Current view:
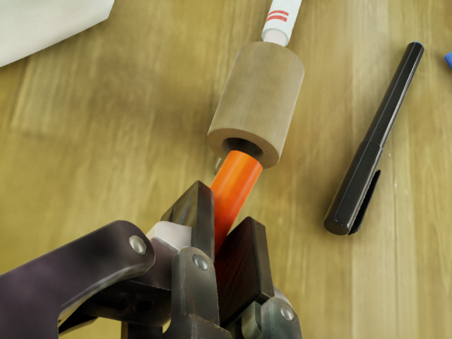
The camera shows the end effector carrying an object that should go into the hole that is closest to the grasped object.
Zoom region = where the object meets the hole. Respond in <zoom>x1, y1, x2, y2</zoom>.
<zoom>170, 130, 300, 260</zoom>
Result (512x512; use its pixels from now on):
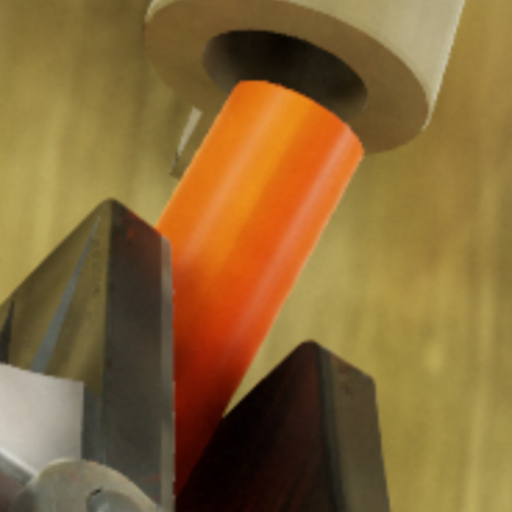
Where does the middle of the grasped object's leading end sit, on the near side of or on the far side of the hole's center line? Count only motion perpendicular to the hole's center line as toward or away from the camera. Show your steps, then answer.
Leading end at (299, 120), hole at (284, 78)
Gap along the axis ≈ 5.1 mm
Pushed straight in, it lands at (313, 76)
Its miss has a component of 11.5 px to the near side
Scale that way ≈ 4.88 px/mm
Offset = 11.5 / 4.88 = 2.4 mm
Final answer: Near side
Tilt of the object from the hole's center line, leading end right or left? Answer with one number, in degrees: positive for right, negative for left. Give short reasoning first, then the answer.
Leading end at (299, 120)
20 mm back along its center line: (201, 297)
If it were straight, that would be at (239, 304)
The difference has a component of 38.8 px left
At about 10.81 px/mm, that's 38.8 / 10.81 = 3.6 mm
Its rear end leans asin(3.6 / 20) = 10° that way, so its leading end points right
Final answer: 10
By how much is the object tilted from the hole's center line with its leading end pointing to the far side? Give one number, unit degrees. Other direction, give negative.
-7
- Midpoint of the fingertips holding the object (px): (174, 378)
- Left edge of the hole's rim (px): (201, 51)
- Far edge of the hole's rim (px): (272, 116)
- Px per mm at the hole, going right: 10.1
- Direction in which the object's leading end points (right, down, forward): [0.47, -0.83, 0.30]
